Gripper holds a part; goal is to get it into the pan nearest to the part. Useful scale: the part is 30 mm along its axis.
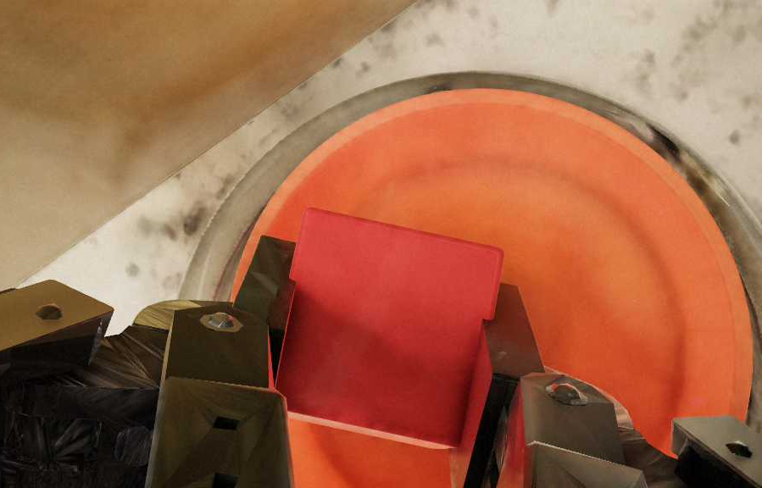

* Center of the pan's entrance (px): (476, 339)
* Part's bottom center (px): (367, 345)
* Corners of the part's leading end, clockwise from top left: (299, 244), (467, 281), (437, 449), (262, 412)
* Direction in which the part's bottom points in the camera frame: [-0.05, 0.20, 0.98]
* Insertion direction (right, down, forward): [0.18, 0.14, 0.97]
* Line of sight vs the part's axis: 7.7 degrees

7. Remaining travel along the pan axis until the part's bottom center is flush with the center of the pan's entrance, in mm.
Unclear when looking along the axis: about 0 to 9 mm. A side view would settle it.
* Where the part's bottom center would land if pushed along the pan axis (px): (371, 347)

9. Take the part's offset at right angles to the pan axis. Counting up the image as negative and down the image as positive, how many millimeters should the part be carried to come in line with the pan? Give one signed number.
-1.1 mm

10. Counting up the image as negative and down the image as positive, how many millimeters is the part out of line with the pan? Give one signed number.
+1.1 mm

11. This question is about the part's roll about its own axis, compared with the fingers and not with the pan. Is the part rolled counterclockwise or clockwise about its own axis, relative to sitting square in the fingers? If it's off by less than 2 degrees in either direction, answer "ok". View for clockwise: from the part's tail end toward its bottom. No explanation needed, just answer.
ok

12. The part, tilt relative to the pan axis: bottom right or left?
Left

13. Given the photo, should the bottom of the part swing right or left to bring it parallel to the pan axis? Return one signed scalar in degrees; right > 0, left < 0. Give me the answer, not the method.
13.2

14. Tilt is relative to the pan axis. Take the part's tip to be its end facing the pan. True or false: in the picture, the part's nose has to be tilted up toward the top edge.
True

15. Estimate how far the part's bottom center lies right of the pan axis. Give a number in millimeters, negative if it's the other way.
-18.1

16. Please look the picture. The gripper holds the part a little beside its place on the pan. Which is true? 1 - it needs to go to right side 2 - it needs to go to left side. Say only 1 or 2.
1
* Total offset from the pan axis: 18.1 mm
